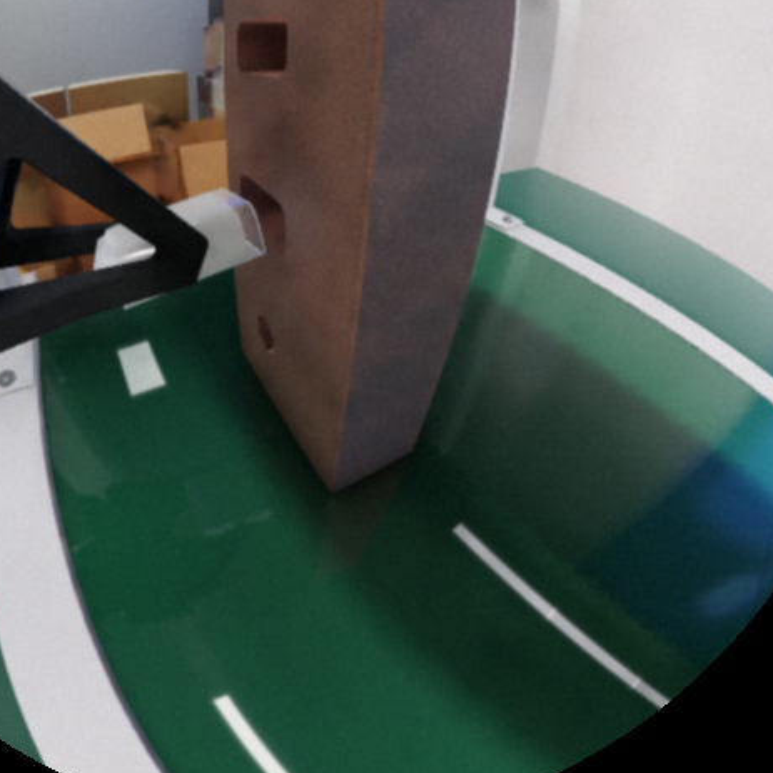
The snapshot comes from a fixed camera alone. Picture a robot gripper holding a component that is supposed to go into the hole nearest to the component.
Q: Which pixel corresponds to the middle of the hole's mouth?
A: [260, 211]
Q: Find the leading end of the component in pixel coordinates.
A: [256, 212]
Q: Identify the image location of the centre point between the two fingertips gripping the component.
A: [178, 241]
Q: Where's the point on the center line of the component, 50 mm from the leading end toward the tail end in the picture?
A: [122, 262]
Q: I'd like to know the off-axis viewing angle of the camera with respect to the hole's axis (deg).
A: 70.6°
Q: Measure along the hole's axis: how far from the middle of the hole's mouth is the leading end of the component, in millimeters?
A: 1.5 mm
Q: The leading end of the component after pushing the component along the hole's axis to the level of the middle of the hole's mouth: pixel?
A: [260, 211]
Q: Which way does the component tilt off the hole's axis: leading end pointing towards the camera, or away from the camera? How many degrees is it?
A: Towards, 3.5°
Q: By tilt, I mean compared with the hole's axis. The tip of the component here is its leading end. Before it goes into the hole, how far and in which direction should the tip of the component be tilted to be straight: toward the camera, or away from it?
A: 3.5° away from the camera
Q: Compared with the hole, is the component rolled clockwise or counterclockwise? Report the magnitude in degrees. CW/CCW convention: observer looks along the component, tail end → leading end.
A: Counterclockwise, 10.0°
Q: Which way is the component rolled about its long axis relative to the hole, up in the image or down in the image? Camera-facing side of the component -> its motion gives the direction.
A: Up
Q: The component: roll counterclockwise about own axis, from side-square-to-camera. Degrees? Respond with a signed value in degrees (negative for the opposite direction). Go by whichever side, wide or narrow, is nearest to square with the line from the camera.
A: -17.1
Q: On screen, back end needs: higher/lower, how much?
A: Higher, 8.3°
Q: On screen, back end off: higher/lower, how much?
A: Lower, 8.3°
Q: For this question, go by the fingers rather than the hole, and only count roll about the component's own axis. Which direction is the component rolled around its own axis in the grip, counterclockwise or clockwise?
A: Counterclockwise
